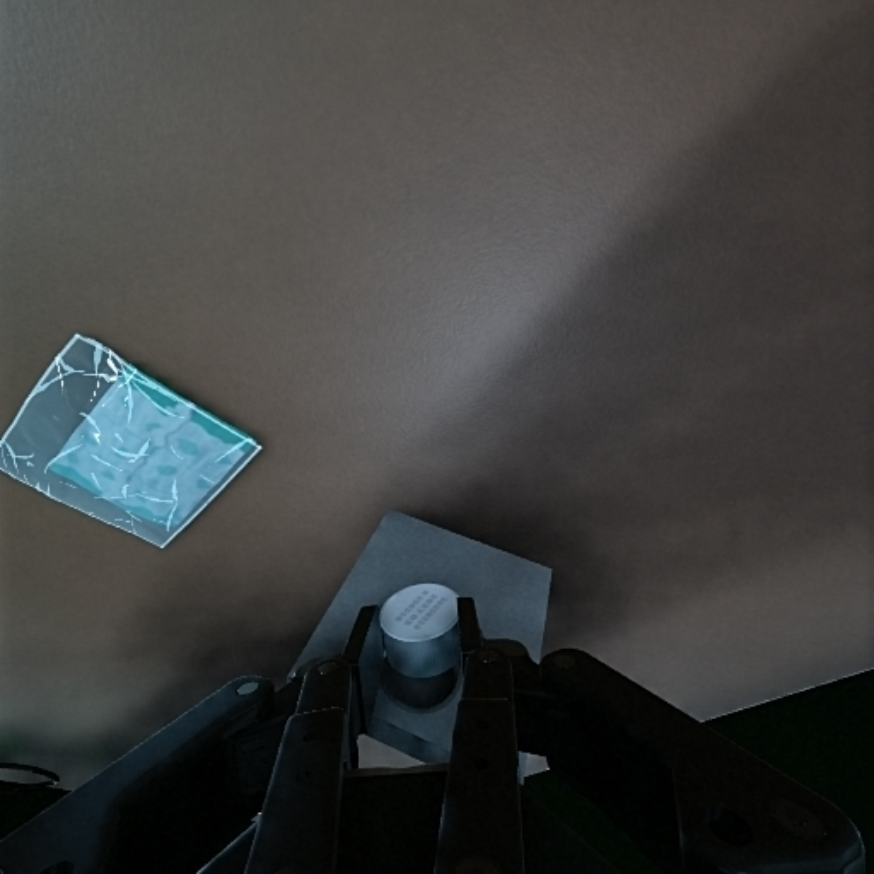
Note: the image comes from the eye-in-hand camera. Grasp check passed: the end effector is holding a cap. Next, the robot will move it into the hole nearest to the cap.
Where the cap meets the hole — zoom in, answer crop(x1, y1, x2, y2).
crop(290, 580, 470, 760)
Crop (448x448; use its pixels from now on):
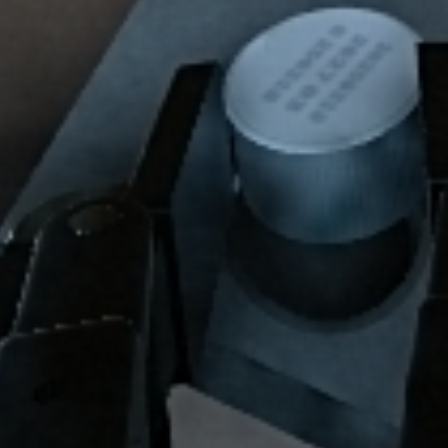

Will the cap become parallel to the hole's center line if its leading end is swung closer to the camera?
No

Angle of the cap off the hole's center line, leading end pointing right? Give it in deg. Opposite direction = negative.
20

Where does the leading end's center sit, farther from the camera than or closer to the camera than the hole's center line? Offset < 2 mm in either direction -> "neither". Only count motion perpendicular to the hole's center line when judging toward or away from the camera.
neither

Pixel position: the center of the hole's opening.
(326, 211)

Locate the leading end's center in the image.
(340, 158)

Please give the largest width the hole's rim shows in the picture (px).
204 px

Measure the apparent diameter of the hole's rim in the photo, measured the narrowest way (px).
191 px

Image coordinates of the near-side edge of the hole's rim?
(296, 314)

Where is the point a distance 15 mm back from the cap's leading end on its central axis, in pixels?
(326, 74)

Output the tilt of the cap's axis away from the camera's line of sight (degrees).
47°

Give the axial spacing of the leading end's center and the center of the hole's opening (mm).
17.6 mm

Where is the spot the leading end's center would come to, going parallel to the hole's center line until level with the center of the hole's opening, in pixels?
(325, 211)
